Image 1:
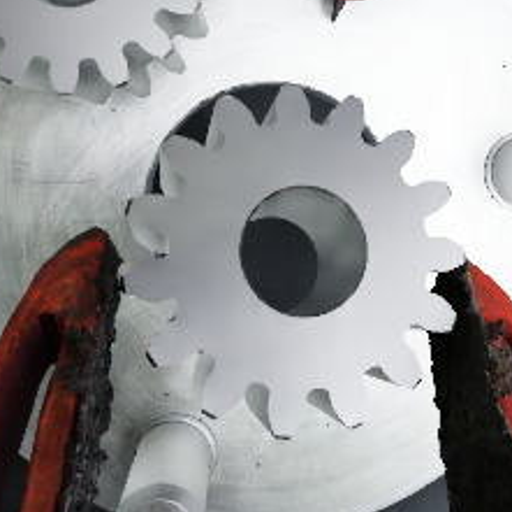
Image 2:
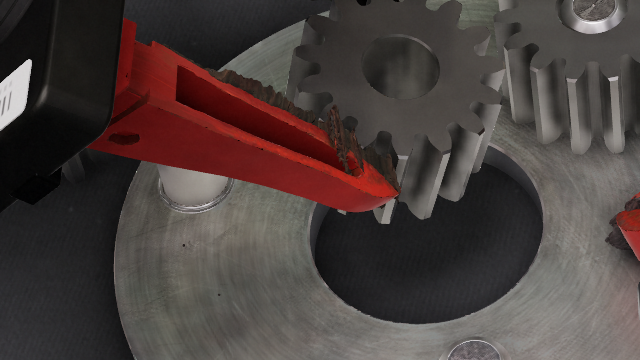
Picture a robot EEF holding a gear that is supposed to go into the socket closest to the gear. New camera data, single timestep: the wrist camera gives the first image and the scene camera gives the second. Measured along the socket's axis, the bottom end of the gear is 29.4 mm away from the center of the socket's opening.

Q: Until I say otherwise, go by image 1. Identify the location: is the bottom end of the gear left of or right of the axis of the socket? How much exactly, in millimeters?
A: 2 mm left
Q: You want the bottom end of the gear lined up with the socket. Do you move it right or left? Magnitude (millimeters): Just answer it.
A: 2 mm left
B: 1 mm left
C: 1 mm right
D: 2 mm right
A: D
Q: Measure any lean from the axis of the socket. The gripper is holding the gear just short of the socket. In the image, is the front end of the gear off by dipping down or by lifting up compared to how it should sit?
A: down
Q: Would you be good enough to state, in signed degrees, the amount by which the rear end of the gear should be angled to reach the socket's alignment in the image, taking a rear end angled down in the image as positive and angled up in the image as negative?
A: +15°
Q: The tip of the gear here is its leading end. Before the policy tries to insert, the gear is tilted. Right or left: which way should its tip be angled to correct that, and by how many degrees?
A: Right, 7 degrees
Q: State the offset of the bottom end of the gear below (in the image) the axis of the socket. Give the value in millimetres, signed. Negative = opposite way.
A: +6
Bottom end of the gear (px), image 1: [271, 264]
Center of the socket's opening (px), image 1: [273, 208]
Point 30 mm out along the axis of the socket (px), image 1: [283, 229]
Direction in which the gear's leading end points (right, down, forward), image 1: [-0.26, 0.22, 0.94]
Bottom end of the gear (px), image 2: [381, 136]
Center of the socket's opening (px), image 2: [425, 224]
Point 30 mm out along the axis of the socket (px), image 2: [409, 138]
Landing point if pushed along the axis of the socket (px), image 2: [398, 221]
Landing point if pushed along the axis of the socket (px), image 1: [264, 236]
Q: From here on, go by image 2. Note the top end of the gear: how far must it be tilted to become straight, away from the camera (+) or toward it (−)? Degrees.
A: 8°
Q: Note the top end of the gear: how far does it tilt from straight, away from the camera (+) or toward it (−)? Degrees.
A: -8°
